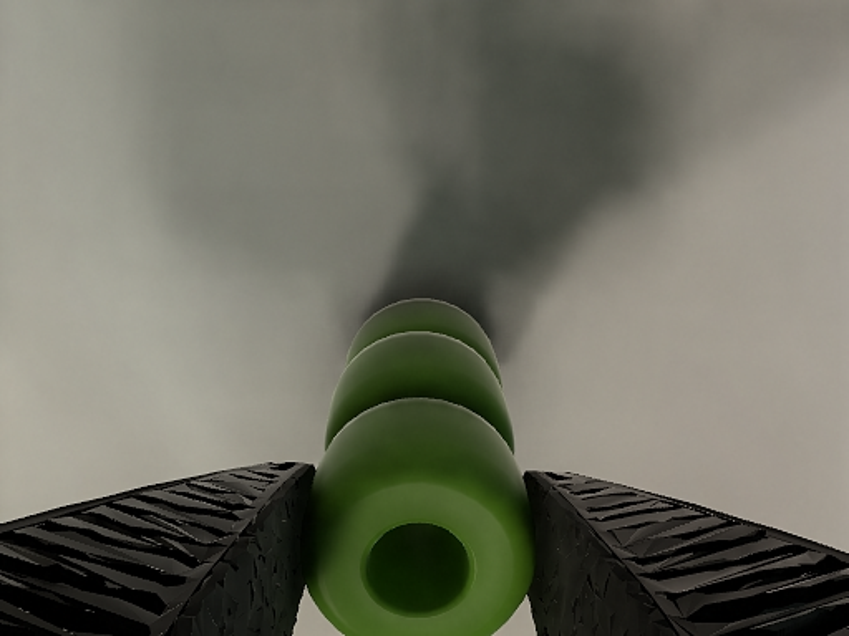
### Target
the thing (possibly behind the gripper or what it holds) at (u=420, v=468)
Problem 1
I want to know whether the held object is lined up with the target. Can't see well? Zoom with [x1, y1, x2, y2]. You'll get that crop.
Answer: [250, 320, 550, 620]
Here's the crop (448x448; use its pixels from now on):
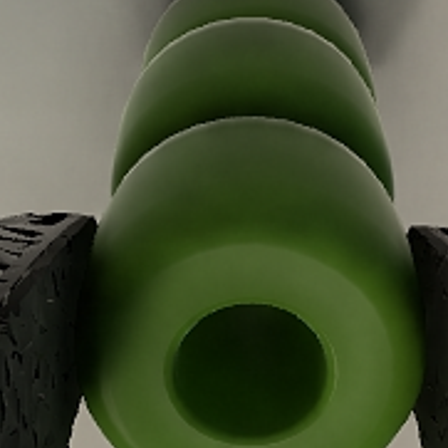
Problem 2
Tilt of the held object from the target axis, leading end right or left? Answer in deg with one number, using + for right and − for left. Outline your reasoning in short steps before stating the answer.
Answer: Leading end at (250, 243)
10 mm back along its center line: (250, 305)
If it were straight, that would be at (253, 314)
The difference has a component of 2.2 px left
At about 11.97 px/mm, that's 2.2 / 11.97 = 0.2 mm
Its rear end leans asin(0.2 / 10) = 1° that way, so its leading end points right
Answer: +1
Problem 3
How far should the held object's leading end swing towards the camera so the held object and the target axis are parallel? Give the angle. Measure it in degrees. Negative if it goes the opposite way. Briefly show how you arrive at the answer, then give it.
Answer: Leading end at (250, 243)
10 mm back along its center line: (250, 305)
If it were straight, that would be at (253, 314)
The difference has a component of 8.6 px closer to the camera
At about 9.76 px/mm, that's 8.6 / 9.76 = 0.9 mm
Its rear end leans asin(0.9 / 10) = 5° that way, so its leading end points farther from the camera
Answer: +5
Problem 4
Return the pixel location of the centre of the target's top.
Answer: (253, 222)
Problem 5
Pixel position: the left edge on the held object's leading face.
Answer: (106, 248)
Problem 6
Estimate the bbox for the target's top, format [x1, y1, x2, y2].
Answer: [118, 101, 390, 331]
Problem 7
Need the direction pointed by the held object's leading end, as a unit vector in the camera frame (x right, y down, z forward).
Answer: [-0.01, -0.30, 0.95]
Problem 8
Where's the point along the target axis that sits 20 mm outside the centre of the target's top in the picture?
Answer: (260, 370)
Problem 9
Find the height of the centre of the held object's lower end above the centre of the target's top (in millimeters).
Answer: 2.6 mm
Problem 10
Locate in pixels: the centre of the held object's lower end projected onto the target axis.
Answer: (254, 238)
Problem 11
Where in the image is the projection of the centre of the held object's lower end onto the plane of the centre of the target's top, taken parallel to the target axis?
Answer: (249, 227)
